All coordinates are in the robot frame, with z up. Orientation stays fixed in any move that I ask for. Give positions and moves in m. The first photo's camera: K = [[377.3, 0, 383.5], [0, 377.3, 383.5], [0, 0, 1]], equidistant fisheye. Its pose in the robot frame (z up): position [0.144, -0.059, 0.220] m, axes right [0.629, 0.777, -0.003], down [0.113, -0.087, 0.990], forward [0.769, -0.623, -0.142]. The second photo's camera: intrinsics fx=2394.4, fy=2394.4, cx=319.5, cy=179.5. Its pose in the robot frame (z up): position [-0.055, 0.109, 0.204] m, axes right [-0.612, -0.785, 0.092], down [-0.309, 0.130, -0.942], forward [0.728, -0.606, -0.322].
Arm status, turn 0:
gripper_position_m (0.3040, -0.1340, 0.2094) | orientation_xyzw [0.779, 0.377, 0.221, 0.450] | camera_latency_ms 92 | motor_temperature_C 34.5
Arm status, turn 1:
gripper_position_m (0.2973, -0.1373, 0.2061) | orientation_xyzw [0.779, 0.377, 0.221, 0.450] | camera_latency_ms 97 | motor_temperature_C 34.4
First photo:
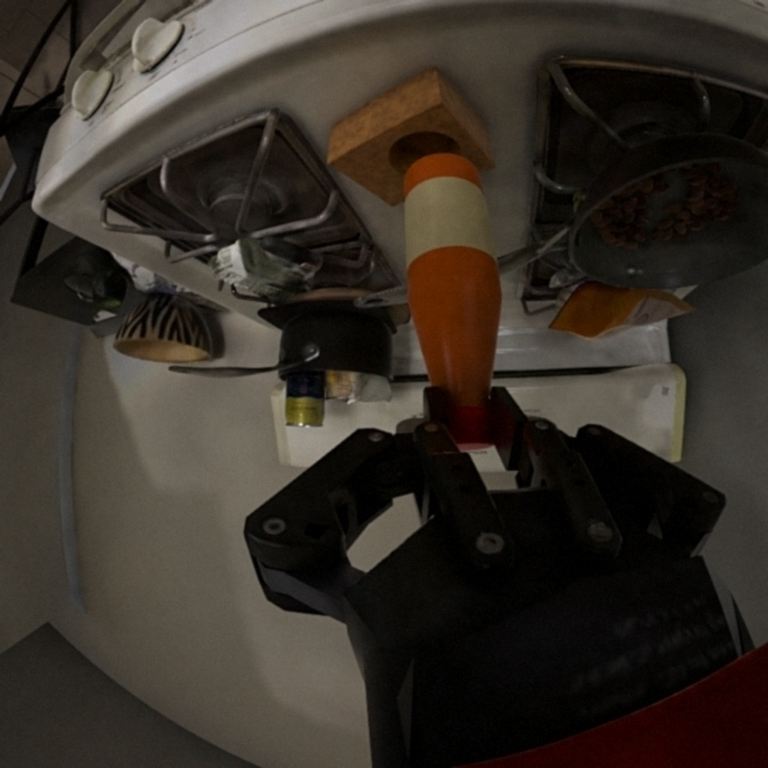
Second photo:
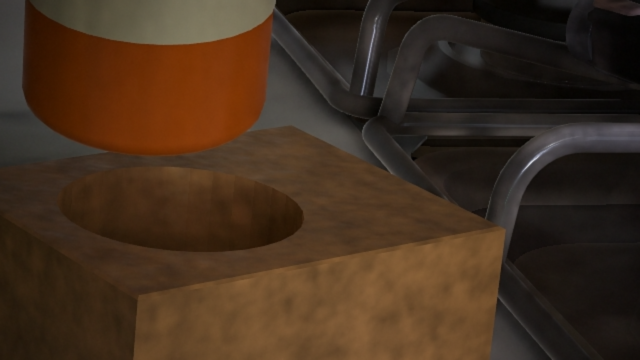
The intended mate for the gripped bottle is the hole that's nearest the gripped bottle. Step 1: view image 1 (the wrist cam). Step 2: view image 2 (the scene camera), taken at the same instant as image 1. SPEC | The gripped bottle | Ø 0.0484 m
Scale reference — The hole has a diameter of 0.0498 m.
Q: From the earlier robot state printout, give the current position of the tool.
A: (0.2973, -0.1373, 0.2061)
